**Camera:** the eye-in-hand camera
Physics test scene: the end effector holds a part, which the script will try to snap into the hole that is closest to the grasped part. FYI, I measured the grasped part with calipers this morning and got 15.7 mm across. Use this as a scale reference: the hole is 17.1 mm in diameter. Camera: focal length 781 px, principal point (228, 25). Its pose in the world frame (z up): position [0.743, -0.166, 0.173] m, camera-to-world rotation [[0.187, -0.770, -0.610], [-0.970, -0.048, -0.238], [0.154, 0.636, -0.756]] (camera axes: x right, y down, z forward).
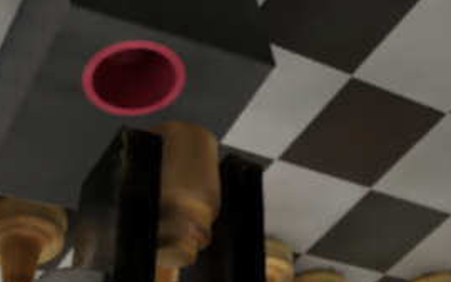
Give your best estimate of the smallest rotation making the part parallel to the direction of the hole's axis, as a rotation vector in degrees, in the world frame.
[7, 8, 0]

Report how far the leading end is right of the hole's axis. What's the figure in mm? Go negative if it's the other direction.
7.1

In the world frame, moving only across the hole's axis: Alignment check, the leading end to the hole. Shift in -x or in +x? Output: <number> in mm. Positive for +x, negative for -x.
-0.9

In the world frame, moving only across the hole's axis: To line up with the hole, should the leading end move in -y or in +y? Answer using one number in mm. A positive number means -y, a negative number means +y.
-7.1

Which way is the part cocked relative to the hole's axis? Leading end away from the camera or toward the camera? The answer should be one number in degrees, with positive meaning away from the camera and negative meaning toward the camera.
-6.9

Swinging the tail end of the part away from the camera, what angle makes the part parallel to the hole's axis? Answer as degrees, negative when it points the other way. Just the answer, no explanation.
-6.9

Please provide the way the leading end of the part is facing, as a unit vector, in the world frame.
[0.15, -0.12, -0.98]

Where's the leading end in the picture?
(178, 141)

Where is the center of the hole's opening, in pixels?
(134, 79)

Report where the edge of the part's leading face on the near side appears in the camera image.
(175, 118)

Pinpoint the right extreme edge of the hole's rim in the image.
(176, 74)

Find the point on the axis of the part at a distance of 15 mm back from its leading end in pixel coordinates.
(175, 213)

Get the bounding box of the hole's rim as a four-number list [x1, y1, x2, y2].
[91, 47, 176, 109]

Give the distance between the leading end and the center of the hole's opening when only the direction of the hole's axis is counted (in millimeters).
17.6

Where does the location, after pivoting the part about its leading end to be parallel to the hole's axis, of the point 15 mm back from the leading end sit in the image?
(187, 206)

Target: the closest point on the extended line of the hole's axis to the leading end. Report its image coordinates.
(140, 144)

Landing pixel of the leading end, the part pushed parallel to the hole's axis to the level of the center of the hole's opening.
(169, 77)
